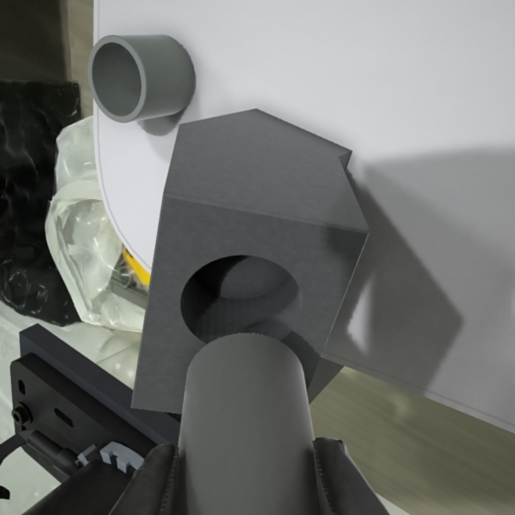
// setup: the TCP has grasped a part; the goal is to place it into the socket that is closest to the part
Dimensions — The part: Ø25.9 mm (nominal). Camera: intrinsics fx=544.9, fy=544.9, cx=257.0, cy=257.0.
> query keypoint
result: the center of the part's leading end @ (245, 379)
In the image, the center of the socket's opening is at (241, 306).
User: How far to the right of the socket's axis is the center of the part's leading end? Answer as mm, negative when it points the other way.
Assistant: 0
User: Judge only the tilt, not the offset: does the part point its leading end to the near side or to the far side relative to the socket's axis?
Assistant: Far side
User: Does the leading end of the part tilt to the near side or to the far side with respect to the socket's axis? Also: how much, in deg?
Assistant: Far side, 4°
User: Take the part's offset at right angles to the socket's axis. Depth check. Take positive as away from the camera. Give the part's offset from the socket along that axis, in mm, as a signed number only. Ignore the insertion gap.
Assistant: +12
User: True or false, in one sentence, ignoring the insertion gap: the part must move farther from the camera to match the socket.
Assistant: False, it must not move farther from the camera.
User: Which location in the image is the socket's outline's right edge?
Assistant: (302, 304)
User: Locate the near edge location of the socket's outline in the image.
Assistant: (240, 254)
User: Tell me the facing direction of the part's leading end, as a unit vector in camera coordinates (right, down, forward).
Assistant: [-0.03, -0.47, 0.88]
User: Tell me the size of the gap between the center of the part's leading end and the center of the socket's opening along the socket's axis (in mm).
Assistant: 11 mm
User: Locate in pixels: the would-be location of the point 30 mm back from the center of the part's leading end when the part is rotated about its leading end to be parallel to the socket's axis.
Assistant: (249, 503)
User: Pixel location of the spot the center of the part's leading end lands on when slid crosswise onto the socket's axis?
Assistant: (242, 338)
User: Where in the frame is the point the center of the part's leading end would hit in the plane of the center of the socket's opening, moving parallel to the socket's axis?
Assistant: (244, 345)
